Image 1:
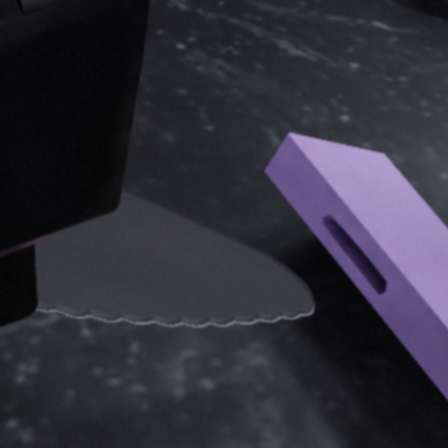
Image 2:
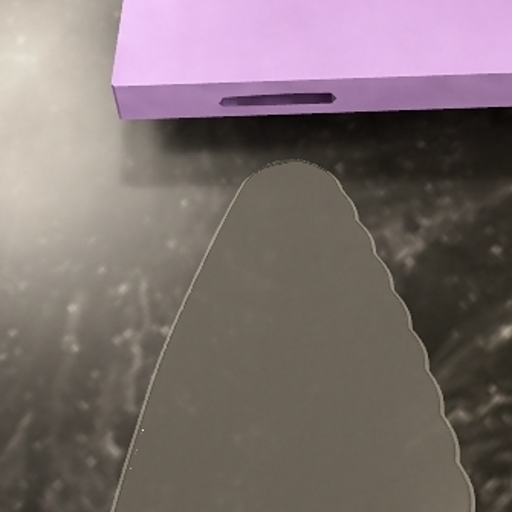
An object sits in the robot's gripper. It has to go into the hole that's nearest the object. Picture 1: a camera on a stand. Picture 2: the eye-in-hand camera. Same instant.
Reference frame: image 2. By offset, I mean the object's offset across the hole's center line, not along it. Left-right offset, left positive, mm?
-2.3 mm

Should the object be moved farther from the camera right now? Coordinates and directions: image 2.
No

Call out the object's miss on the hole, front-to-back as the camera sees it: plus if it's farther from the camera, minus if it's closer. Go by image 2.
+8.5 mm

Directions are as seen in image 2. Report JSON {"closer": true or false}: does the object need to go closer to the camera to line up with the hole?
{"closer": true}
